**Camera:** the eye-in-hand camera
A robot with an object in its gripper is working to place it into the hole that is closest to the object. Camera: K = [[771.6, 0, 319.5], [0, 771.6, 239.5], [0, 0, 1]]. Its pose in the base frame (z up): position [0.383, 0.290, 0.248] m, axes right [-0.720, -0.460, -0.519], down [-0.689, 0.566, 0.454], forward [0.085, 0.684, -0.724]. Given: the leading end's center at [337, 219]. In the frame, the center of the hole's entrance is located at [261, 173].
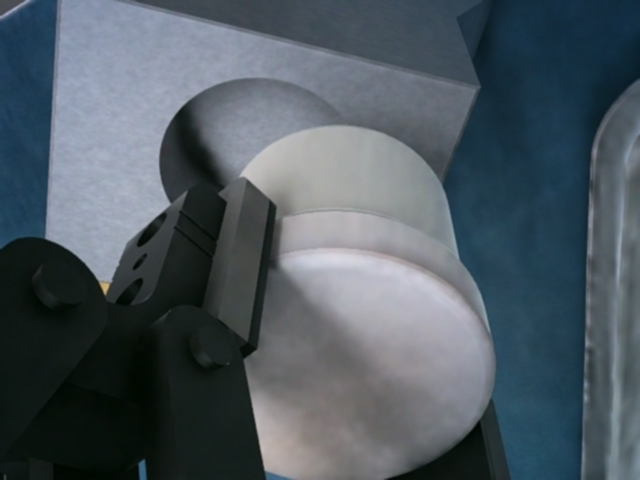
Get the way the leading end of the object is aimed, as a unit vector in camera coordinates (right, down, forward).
[0.03, -0.57, 0.82]
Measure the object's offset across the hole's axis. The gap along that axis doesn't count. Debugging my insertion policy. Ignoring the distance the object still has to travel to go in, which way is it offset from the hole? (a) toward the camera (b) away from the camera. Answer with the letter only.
a
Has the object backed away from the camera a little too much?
No
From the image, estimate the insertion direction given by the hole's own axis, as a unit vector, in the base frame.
[0.45, 0.23, -0.87]
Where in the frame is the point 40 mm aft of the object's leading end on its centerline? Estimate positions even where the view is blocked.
[335, 345]
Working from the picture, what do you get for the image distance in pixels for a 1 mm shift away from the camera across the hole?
3.3
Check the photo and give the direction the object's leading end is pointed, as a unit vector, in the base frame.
[0.44, 0.23, -0.87]
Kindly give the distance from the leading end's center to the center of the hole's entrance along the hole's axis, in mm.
34.0 mm
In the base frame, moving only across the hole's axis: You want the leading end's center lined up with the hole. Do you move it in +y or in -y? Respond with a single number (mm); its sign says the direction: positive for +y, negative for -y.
+16.4
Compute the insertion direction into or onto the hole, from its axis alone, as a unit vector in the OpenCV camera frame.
[0.02, -0.57, 0.82]
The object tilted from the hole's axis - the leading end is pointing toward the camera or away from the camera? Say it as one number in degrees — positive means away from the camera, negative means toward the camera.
0
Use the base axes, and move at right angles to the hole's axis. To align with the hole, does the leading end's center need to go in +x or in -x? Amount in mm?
+x, 10.1 mm
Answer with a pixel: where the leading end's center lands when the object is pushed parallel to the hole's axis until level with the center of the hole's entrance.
[338, 145]
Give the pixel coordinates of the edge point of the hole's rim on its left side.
[159, 163]
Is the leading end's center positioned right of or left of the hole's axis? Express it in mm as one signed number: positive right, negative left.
+18.9
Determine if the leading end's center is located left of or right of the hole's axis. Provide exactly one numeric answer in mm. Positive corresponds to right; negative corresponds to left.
+18.9
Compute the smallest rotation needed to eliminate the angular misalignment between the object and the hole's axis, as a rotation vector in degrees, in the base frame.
[0, 0, 0]
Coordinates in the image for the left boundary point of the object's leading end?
[230, 209]
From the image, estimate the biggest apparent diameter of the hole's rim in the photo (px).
205 px
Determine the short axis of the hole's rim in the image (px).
177 px
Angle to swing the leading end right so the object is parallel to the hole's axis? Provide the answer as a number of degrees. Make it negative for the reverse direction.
0
